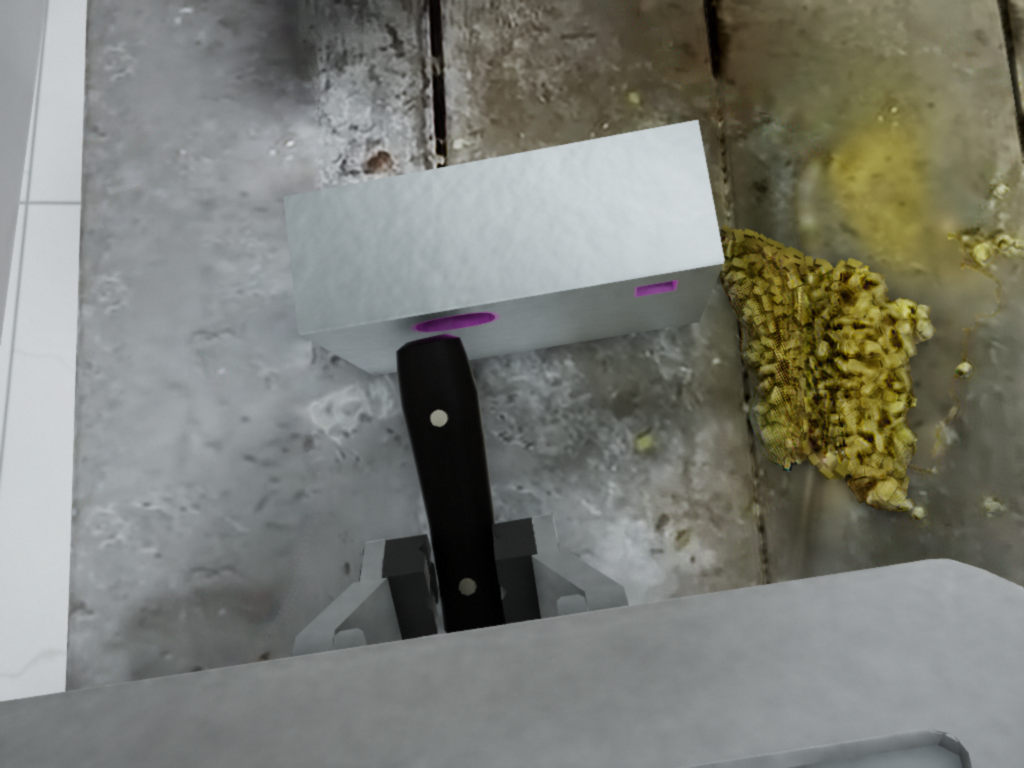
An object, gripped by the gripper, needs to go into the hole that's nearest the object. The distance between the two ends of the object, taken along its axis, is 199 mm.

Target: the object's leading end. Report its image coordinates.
(430, 336)
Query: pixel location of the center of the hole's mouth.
(455, 322)
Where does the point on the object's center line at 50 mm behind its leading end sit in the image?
(461, 542)
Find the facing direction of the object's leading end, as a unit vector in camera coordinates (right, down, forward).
[-0.15, -0.99, -0.02]
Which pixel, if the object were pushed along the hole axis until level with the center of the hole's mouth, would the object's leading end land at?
(428, 326)
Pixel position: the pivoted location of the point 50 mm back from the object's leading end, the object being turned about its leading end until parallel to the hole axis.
(457, 546)
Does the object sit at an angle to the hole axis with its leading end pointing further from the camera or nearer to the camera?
Nearer
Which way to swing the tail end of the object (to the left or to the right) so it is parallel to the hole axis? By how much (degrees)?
Left, 1 deg
